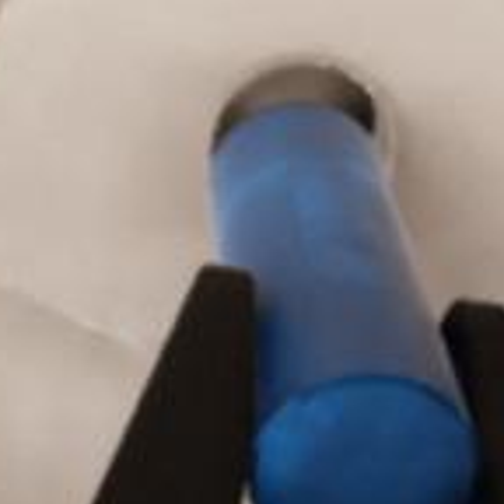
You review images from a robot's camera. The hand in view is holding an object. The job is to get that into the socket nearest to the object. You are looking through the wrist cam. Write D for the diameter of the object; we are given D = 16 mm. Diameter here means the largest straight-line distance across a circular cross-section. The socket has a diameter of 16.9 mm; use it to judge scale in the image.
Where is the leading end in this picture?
(295, 180)
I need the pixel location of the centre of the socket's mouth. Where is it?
(303, 154)
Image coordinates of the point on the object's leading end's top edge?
(297, 98)
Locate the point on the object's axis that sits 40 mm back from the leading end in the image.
(348, 409)
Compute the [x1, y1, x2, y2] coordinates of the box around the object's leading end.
[208, 99, 381, 258]
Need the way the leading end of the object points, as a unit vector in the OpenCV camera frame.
[-0.07, -0.48, 0.88]
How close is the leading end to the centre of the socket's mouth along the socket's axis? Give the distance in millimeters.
Hard to tell from nearly end-on: roughly 0 to 16 mm. A look from the side would help.
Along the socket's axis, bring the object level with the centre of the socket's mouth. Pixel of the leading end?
(288, 161)
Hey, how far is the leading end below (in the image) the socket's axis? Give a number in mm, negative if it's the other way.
+0.7
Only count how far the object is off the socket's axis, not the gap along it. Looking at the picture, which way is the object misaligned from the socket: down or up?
Down
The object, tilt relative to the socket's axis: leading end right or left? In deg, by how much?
left, 1 degree
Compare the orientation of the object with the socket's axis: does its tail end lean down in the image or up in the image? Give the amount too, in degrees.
down, 10 degrees
